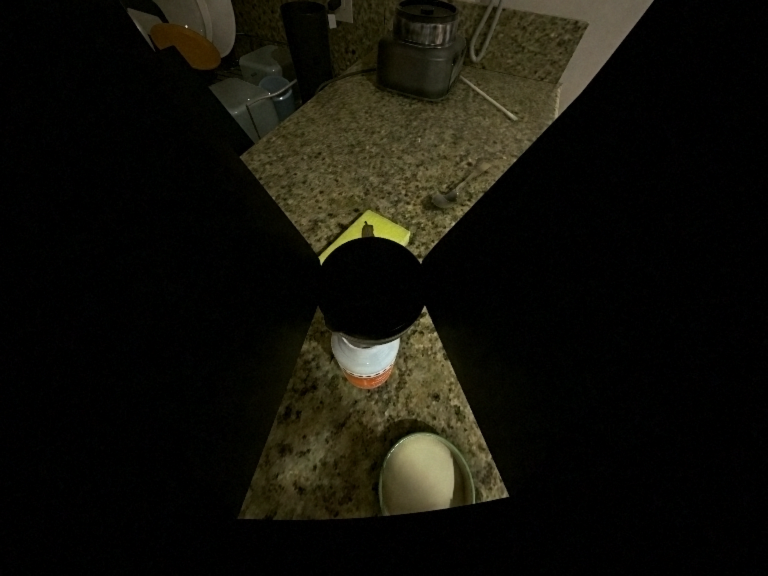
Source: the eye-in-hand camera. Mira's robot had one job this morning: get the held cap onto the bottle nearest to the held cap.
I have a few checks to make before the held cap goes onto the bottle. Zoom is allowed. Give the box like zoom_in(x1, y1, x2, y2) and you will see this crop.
zoom_in(260, 200, 460, 400)
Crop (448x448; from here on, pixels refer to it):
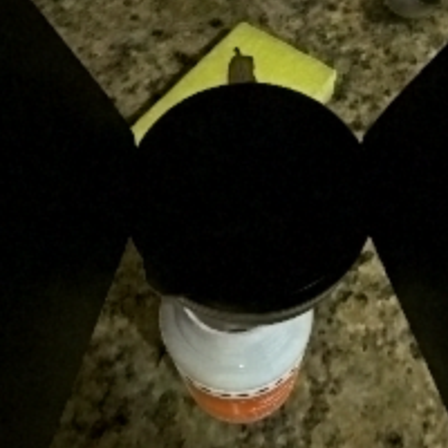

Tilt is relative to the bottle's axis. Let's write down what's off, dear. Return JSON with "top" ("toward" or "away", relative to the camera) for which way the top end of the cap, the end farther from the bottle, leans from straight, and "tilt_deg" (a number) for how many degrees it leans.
{"top": "toward", "tilt_deg": 6}

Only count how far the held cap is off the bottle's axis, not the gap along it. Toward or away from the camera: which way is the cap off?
Toward the camera

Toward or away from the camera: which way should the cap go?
Away from the camera

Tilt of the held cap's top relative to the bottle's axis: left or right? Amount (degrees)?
0°

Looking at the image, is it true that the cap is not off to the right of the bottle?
No

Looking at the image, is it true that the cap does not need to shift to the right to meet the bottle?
Yes

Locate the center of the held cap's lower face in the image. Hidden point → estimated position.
(250,215)

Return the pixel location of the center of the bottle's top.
(234,282)

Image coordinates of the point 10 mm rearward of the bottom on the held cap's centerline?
(251,193)

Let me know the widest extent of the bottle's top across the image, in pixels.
110 px

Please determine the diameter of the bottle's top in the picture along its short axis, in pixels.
103 px

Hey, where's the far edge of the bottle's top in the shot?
(232,233)

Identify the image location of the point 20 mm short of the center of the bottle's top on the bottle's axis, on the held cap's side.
(231,254)

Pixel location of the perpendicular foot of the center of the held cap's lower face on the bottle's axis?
(224,167)

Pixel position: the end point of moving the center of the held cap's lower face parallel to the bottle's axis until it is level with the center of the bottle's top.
(252,318)
